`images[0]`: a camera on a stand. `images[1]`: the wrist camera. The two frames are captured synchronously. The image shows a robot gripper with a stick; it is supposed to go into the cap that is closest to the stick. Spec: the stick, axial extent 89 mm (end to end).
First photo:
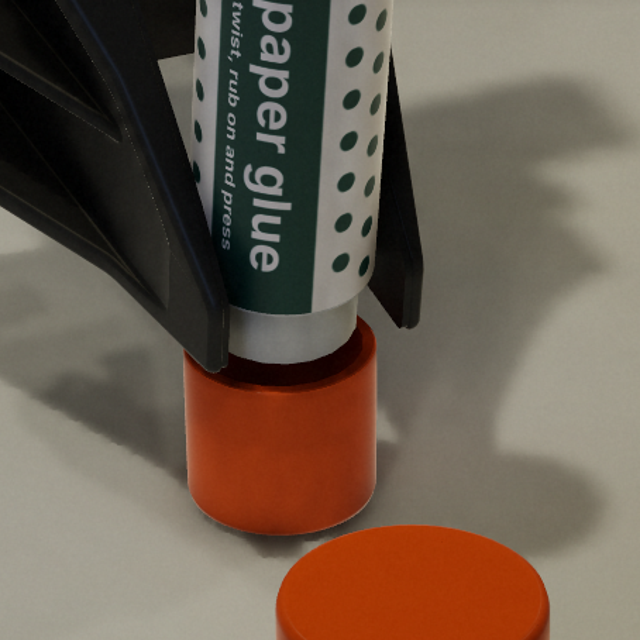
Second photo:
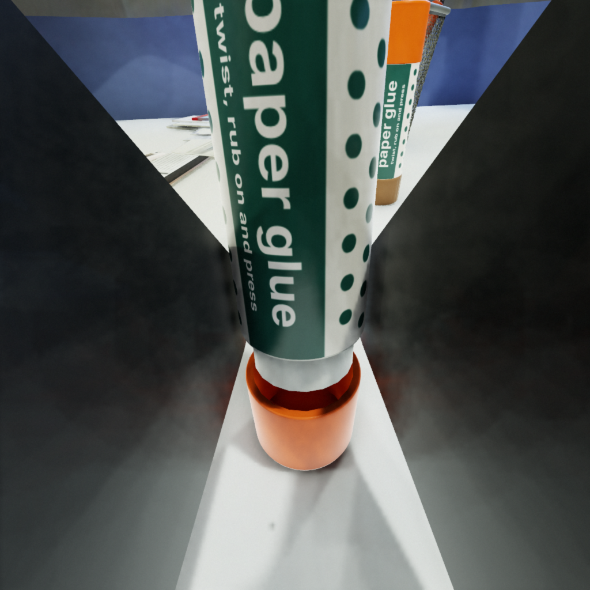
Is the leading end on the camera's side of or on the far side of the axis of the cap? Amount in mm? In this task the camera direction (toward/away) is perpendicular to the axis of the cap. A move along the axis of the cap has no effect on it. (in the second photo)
0.2 mm to the camera's side
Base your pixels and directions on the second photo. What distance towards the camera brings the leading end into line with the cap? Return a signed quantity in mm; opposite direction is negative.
-0.2
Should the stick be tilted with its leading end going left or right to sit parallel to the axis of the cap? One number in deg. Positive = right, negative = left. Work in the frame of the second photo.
-1
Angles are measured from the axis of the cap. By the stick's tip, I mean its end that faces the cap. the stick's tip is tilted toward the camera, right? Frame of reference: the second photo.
yes
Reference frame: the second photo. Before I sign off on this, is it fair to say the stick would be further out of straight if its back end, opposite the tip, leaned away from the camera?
Yes
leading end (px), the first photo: (277, 315)
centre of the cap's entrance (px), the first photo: (279, 342)
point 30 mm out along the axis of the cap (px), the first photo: (276, 164)
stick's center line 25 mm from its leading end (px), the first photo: (285, 177)
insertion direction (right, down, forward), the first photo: [0.02, 0.86, 0.52]
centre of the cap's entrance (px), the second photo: (302, 366)
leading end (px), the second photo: (303, 354)
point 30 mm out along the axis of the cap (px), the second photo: (300, 264)
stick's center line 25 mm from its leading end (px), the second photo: (300, 259)
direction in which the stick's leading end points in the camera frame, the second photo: [0.04, 0.86, 0.50]
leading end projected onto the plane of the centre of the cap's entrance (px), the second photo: (303, 367)
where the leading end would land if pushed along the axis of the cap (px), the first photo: (277, 342)
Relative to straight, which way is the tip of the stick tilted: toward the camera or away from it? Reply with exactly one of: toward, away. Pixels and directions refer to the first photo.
away
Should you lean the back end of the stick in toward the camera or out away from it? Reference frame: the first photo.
away
